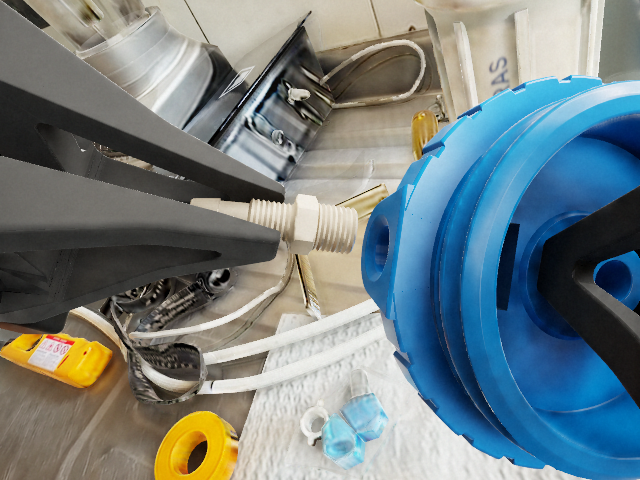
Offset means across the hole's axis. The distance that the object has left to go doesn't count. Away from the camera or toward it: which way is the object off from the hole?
away

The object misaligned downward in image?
No

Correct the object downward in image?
Yes

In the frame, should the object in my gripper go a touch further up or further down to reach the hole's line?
down

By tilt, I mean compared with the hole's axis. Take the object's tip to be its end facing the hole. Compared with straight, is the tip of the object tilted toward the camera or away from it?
The tip is tilted 3° toward the camera.

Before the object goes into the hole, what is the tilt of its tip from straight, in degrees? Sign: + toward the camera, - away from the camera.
+3°
